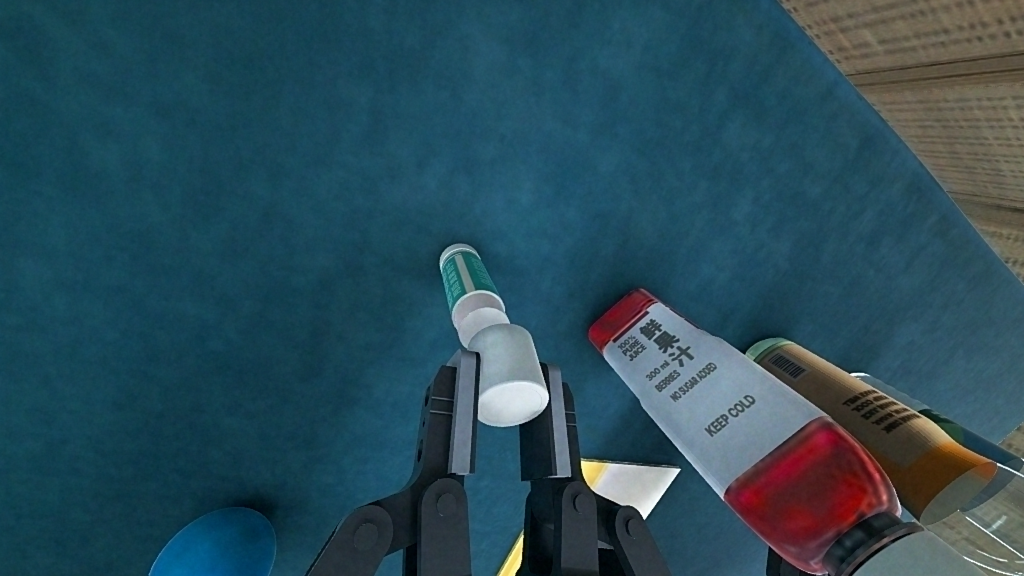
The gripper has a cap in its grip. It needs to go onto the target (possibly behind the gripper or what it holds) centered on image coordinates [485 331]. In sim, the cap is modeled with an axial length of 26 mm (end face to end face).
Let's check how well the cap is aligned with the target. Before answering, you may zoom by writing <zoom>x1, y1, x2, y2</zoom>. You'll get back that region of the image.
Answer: <zoom>410, 250, 570, 410</zoom>
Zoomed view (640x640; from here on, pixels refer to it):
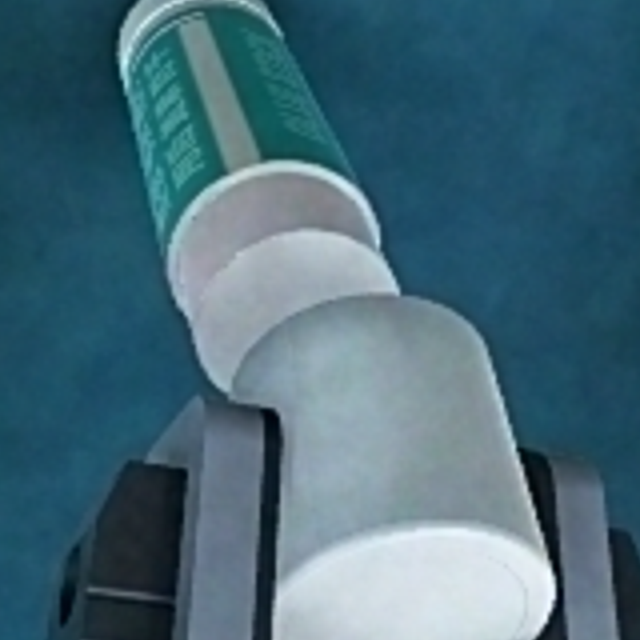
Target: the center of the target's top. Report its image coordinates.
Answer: [300, 324]
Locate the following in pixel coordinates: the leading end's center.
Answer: [361, 387]
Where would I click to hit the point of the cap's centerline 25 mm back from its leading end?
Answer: [405, 615]
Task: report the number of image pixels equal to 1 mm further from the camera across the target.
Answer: 8.1
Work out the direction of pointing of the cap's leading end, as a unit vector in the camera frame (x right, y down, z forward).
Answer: [-0.17, -0.62, 0.77]
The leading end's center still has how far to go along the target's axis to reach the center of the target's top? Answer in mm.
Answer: 14 mm
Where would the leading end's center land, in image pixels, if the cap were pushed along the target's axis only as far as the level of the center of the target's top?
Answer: [330, 311]
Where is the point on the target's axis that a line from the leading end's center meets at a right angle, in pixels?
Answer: [328, 401]
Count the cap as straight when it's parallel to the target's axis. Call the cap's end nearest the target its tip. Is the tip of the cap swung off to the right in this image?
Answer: Yes.
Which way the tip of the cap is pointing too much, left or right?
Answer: It points too much to the right.
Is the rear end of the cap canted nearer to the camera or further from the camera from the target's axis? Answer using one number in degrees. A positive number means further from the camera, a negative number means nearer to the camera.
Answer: 12
